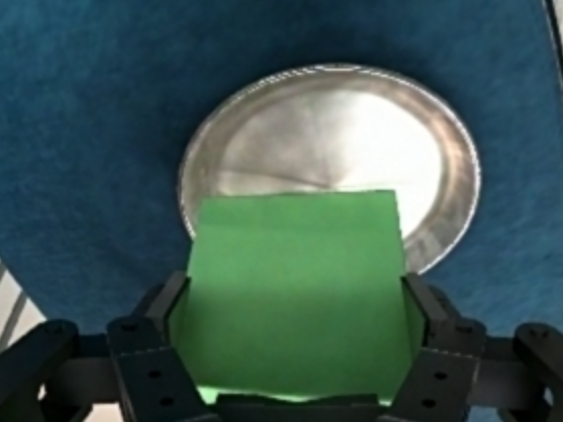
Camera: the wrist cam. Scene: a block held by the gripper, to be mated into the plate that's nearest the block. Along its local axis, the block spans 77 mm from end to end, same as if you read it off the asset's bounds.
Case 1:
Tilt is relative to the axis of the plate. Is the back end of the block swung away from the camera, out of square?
Yes
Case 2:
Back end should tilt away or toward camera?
toward
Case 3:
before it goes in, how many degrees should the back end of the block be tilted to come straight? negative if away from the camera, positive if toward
+3°
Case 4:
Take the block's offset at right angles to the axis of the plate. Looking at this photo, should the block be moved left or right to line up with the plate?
It should be moved right.
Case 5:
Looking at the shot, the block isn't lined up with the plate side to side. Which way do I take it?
Right
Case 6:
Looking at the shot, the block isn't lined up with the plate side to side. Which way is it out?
Left
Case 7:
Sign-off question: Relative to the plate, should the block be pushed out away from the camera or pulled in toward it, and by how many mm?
Out away from the camera, 4.2 mm
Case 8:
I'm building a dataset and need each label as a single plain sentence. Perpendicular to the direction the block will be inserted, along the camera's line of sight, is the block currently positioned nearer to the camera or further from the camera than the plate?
It is positioned nearer to the camera.
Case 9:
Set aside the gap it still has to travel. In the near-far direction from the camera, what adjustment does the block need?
Move it farther from the camera.
